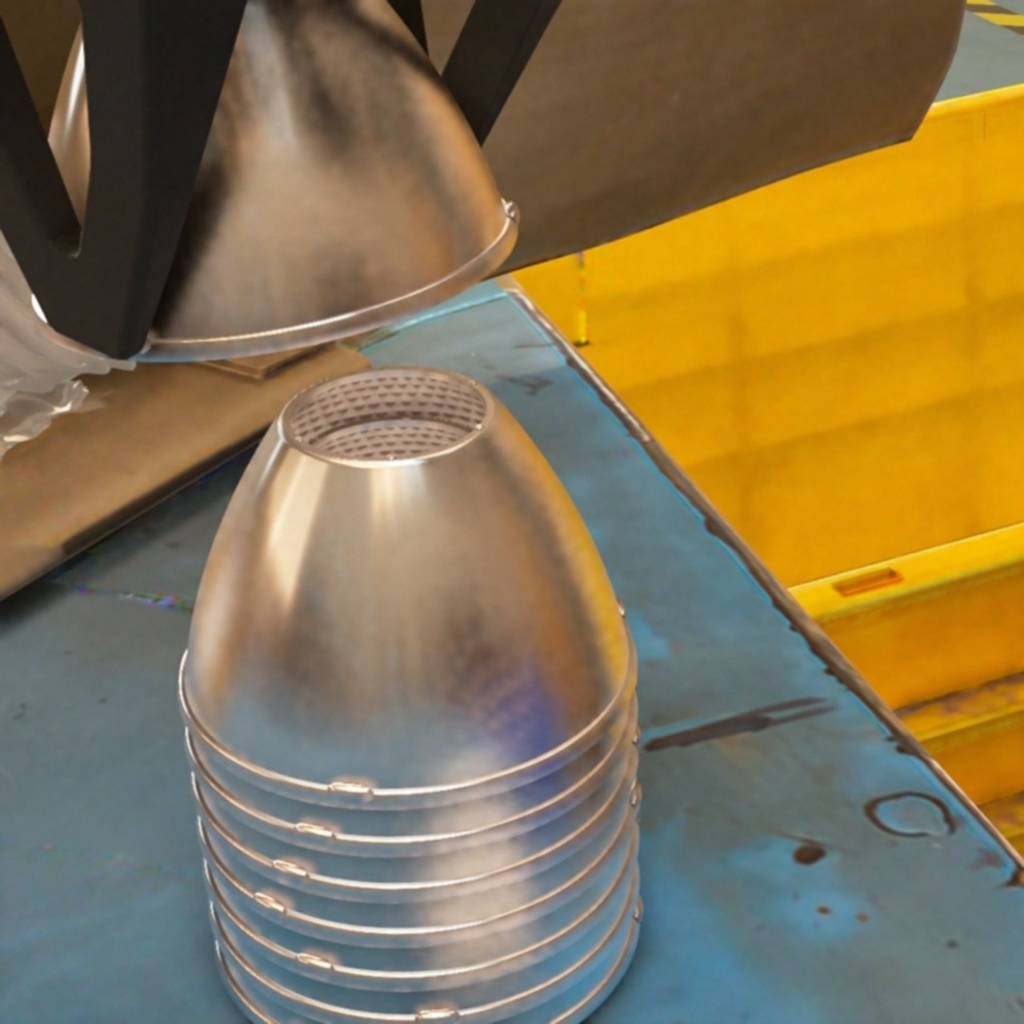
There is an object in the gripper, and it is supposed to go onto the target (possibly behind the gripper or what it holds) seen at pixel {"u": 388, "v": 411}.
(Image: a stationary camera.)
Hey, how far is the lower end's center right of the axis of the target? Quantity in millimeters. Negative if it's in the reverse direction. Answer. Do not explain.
-14
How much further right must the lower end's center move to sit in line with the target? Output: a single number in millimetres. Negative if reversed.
14
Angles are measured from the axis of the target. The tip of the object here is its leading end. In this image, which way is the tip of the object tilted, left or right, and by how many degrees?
Right, 5 degrees
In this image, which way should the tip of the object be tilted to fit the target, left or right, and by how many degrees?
Left, 5 degrees
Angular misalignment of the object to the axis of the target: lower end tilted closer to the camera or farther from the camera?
closer
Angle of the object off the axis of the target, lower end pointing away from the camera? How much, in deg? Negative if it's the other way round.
-4
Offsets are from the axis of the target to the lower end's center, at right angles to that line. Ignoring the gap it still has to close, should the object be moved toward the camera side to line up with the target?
Yes
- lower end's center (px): (276, 266)
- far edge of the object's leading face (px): (276, 197)
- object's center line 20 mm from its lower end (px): (250, 133)
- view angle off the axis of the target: 64°
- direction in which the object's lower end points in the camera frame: [0.14, 0.89, 0.44]
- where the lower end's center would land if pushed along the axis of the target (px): (288, 379)
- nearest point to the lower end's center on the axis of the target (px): (379, 295)
